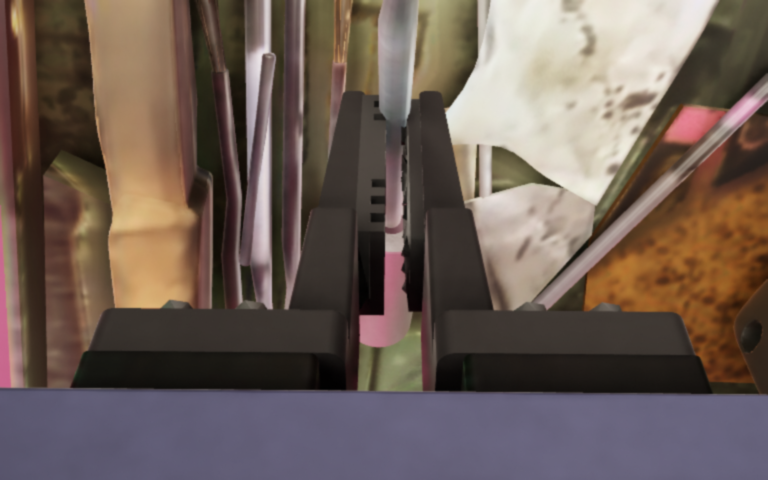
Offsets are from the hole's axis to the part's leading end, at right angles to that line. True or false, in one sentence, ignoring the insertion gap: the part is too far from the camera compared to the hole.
False, it is not too far from the camera.

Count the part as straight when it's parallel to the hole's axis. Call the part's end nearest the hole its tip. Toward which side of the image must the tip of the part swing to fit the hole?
Left

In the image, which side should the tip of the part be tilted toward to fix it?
Left

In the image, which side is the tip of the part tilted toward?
Right

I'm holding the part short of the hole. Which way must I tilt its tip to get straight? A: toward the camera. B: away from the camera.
A

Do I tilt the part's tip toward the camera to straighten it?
Yes.
